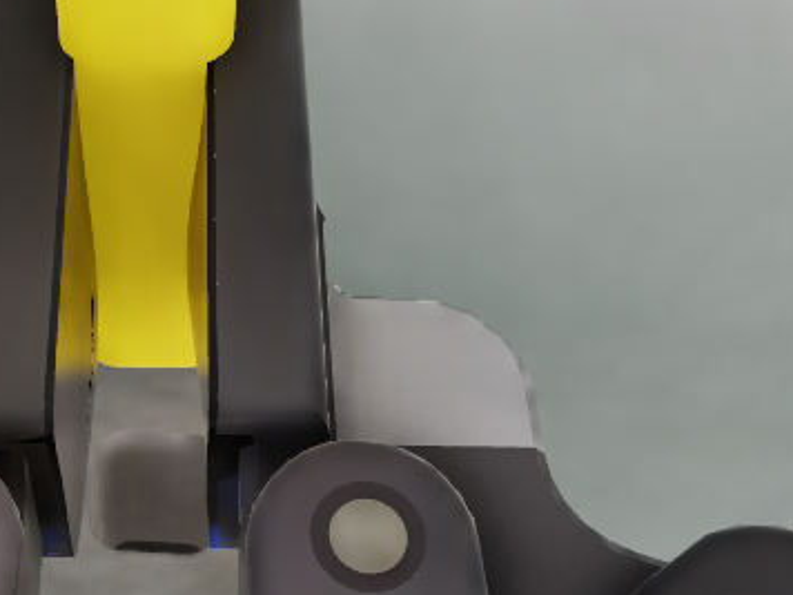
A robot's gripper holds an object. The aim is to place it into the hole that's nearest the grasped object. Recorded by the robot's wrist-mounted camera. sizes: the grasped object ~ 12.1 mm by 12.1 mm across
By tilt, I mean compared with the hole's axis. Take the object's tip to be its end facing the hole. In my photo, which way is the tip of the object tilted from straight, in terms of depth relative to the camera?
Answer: Toward the camera

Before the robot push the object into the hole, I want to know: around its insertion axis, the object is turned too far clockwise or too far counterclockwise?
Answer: Too far counterclockwise

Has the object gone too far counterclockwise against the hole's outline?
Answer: Yes

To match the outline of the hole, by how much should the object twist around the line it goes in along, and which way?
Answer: Clockwise, 3°.

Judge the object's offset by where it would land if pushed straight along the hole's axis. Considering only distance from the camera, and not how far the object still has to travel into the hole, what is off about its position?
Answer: It is too far from the camera

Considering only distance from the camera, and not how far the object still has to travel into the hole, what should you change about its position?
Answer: Move it closer to the camera

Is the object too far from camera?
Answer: Yes
